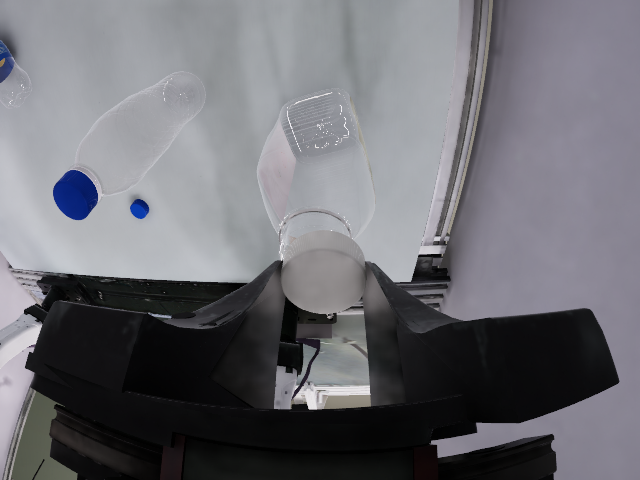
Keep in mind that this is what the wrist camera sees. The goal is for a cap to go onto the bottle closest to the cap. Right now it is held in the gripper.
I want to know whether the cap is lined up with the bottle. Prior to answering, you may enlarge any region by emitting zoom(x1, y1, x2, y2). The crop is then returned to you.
zoom(200, 160, 380, 340)
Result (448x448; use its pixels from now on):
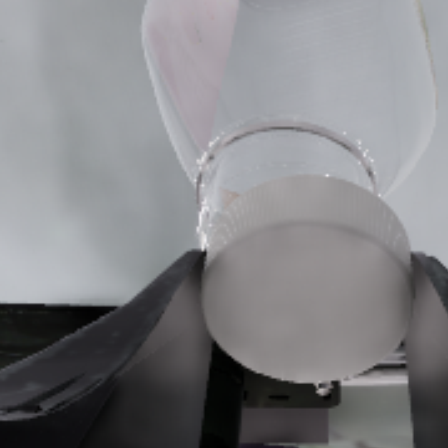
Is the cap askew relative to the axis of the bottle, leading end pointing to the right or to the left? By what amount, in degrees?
right, 1 degree
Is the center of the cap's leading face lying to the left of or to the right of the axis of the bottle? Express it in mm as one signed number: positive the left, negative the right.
-6
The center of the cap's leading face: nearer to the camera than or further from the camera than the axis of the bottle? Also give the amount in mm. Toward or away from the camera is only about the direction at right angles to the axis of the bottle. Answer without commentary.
nearer, 2 mm
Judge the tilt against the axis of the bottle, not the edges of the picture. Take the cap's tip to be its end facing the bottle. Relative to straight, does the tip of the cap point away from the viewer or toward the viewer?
away
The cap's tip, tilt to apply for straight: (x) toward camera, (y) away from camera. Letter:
x
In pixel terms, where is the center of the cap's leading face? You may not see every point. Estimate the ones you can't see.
(309,261)
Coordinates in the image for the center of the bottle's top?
(283,247)
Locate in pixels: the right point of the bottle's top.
(369,251)
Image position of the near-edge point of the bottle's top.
(285,182)
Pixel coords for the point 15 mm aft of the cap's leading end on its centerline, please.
(307,308)
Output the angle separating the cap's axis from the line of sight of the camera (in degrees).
38 degrees
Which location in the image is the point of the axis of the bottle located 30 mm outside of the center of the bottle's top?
(276,359)
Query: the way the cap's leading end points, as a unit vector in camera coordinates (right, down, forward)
[0.04, -0.54, 0.84]
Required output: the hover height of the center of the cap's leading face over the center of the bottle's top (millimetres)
6 mm
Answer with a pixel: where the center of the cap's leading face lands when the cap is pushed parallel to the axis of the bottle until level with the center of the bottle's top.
(309,241)
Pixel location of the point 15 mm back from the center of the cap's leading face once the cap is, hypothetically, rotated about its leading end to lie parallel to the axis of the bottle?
(307,317)
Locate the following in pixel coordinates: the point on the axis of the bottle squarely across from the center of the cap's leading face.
(282,267)
